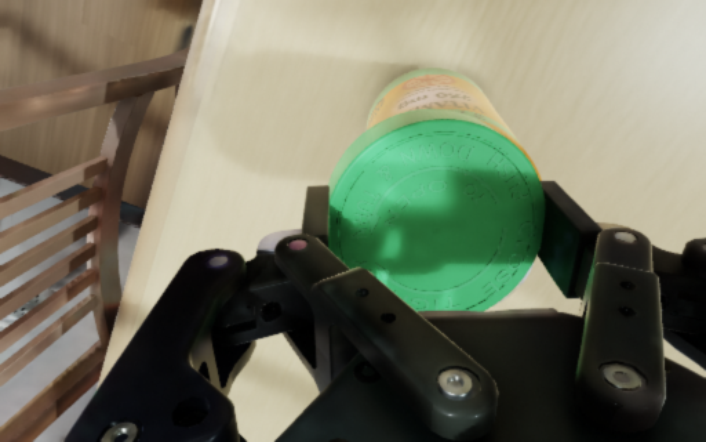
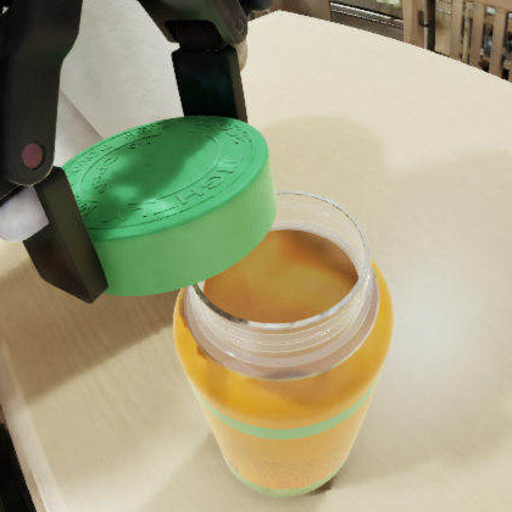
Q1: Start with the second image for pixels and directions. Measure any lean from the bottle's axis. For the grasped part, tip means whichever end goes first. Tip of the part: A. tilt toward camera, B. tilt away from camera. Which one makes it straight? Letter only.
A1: B
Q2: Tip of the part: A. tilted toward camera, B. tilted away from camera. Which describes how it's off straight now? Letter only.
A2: A
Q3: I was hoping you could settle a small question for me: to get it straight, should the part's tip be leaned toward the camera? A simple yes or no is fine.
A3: No
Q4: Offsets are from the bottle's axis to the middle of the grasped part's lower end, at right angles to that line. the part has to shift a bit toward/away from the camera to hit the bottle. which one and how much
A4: toward, 5.5 mm
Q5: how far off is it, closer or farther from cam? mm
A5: farther, 5.5 mm
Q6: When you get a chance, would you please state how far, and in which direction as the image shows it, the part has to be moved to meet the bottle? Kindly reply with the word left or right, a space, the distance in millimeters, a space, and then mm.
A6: right 33.4 mm
